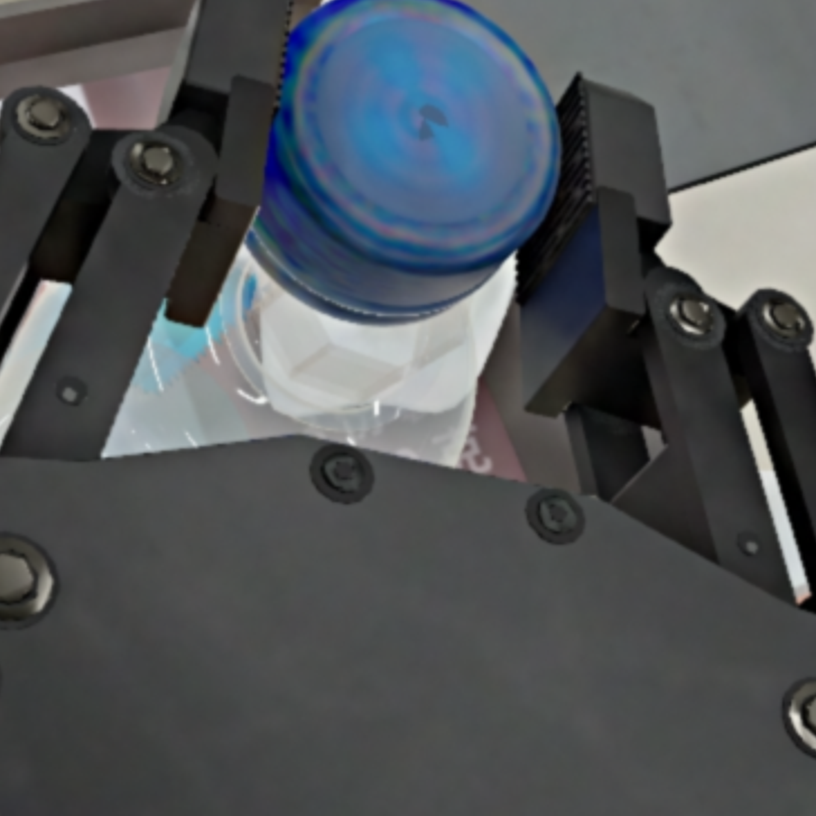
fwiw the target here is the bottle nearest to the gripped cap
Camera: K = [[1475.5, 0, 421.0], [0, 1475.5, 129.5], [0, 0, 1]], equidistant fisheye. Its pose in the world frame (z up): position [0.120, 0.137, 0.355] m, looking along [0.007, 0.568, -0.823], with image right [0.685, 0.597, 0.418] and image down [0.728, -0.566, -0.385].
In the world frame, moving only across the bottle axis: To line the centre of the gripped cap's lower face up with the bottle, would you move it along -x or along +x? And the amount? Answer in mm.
+x, 9.7 mm

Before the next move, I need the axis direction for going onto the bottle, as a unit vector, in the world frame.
[0.00, 0.00, -1.00]

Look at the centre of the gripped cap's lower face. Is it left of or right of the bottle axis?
left

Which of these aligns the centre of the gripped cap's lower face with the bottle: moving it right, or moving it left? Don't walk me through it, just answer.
right

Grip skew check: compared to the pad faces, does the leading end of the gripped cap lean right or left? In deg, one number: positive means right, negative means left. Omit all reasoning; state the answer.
-0.1

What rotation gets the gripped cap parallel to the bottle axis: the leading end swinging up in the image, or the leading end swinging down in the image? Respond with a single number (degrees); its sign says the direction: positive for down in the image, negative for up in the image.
-1.4

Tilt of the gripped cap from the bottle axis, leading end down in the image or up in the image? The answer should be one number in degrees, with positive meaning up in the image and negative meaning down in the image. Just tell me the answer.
-1.4

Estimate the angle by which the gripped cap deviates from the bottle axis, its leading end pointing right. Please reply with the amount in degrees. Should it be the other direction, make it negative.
3.9

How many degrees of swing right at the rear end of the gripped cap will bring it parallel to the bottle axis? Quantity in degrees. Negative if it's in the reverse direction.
3.9

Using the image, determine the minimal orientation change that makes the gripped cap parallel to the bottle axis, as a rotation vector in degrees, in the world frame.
[-2, 4, 0]

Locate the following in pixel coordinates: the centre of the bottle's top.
[384, 275]

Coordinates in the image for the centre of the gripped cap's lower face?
[366, 186]

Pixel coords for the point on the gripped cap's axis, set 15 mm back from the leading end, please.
[416, 127]

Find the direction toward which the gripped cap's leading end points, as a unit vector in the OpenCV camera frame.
[-0.36, 0.42, 0.84]

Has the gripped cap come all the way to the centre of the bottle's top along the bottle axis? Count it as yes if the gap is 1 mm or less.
no

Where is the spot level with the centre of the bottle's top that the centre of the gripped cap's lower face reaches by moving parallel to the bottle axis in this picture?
[285, 260]

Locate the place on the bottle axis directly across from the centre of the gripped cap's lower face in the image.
[476, 204]
